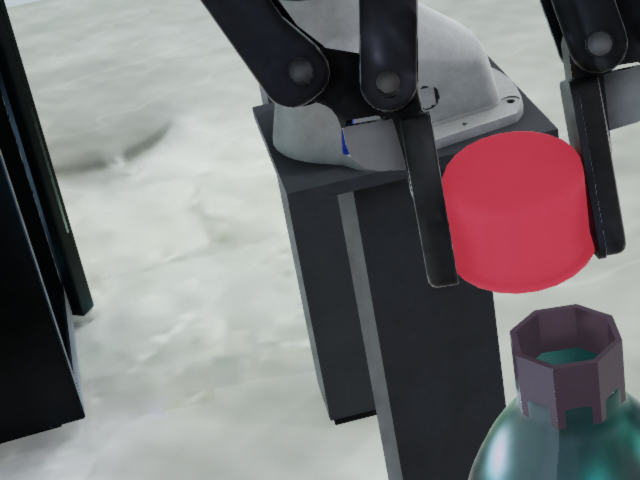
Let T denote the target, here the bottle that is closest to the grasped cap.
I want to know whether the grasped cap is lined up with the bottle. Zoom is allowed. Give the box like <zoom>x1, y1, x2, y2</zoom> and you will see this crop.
<zoom>330, 120, 640, 430</zoom>
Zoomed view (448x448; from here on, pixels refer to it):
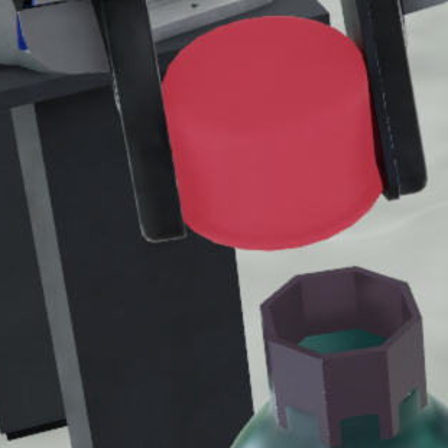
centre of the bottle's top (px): (338, 310)
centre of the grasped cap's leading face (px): (276, 179)
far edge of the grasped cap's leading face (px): (271, 114)
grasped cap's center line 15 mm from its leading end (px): (266, 103)
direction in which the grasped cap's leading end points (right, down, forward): [0.21, 0.76, 0.62]
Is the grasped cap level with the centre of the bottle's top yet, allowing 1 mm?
no
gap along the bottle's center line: 25.6 mm
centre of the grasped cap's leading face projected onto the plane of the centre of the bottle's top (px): (290, 316)
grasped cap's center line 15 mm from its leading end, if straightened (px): (268, 93)
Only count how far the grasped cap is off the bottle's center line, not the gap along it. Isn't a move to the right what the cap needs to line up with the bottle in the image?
Yes
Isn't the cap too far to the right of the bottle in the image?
No
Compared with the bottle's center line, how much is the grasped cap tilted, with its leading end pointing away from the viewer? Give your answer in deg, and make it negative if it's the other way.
10
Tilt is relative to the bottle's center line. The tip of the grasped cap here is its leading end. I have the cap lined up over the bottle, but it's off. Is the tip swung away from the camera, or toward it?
Away from the camera.
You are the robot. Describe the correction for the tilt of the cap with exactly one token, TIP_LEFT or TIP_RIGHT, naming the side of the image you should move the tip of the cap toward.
TIP_LEFT
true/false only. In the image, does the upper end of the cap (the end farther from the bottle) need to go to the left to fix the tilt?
false
